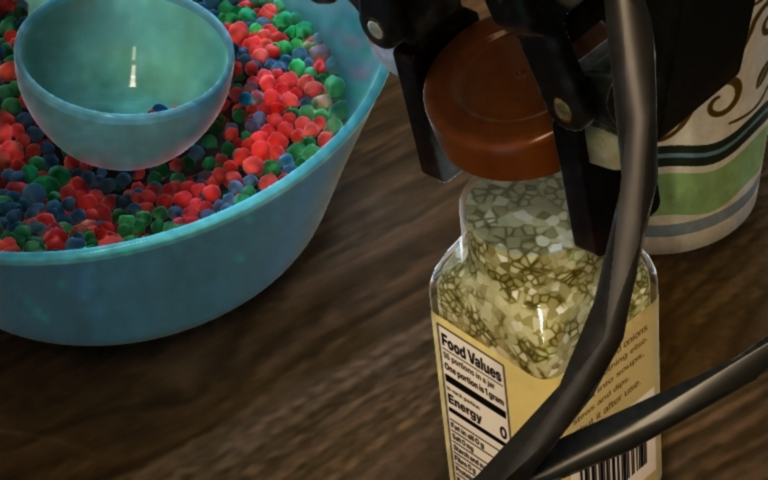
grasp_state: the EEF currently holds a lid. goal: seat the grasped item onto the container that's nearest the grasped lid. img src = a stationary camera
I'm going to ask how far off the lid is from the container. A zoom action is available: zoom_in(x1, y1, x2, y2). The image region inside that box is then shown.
zoom_in(310, 20, 660, 370)
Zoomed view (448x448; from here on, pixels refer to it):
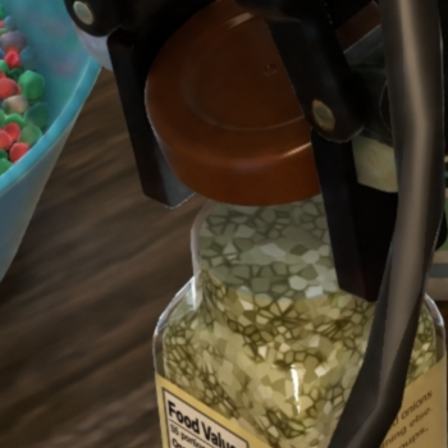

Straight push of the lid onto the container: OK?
No. Tilt the lid's tail end 11° right and 5° away from the camera, pivoting on its leading end. Then push it straight on.

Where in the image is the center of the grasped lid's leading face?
(284, 112)

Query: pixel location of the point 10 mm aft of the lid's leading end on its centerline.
(270, 72)

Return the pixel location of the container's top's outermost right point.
(394, 225)

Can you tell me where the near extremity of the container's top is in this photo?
(296, 302)

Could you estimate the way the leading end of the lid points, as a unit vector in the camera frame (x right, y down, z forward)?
[0.29, 0.64, 0.71]

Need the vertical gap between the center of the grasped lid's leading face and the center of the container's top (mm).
29.1

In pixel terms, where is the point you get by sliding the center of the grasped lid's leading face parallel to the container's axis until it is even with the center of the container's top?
(293, 236)

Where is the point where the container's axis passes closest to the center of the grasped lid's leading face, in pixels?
(282, 108)

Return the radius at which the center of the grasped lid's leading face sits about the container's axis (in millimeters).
1.2
